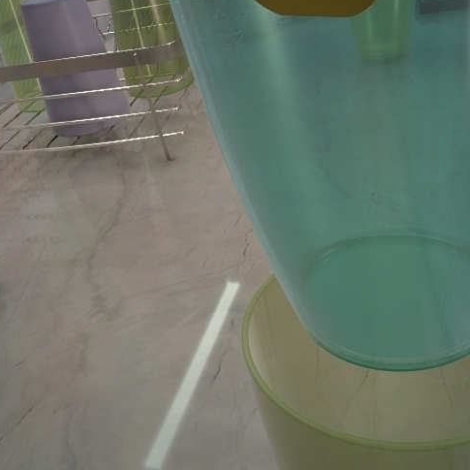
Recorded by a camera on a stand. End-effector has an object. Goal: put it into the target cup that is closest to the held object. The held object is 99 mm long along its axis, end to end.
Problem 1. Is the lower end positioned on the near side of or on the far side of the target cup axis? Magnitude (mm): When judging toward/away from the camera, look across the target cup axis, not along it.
Far side, 4.5 mm

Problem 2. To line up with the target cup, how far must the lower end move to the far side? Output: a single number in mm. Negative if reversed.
-4.5

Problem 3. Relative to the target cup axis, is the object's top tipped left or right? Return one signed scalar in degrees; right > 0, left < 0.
-3

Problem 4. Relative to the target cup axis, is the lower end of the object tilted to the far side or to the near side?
Far side

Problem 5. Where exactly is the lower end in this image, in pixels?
[395, 299]

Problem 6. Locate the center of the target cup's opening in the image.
[388, 318]

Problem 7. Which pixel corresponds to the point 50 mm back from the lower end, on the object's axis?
[380, 131]

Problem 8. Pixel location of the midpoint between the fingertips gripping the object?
[321, 10]

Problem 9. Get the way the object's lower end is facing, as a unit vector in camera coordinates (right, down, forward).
[0.23, 0.82, 0.52]

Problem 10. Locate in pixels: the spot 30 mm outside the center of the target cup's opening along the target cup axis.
[384, 224]

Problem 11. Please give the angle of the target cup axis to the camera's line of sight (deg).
48 degrees

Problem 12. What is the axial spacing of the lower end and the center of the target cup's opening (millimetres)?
2.9 mm

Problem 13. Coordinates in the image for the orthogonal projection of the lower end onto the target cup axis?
[387, 310]

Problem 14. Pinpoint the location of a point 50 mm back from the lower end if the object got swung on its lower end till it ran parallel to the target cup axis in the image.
[391, 127]

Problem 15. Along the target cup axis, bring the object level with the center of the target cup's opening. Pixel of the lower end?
[395, 307]
